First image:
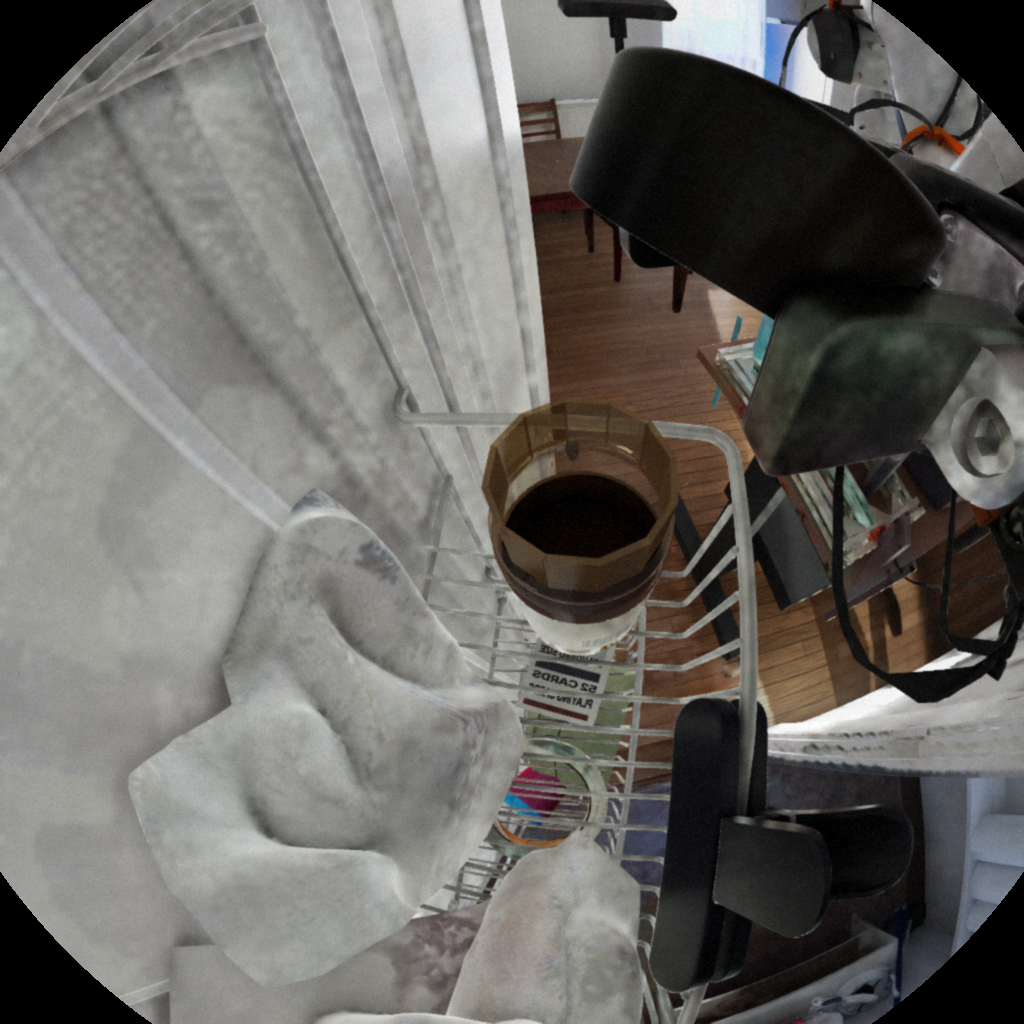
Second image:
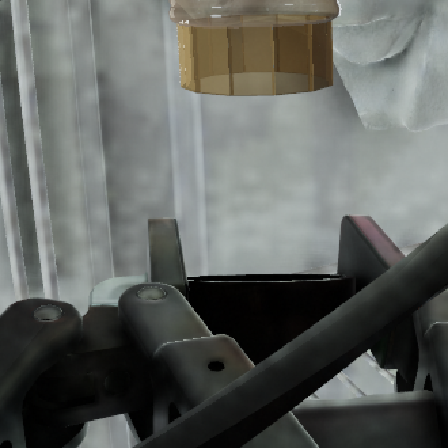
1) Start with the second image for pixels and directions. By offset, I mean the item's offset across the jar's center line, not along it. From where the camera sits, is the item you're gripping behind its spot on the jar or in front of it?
In front

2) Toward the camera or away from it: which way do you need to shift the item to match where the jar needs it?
Away

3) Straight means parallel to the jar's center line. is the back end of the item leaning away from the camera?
no

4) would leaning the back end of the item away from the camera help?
yes

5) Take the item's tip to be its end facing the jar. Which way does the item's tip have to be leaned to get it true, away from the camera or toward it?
Toward
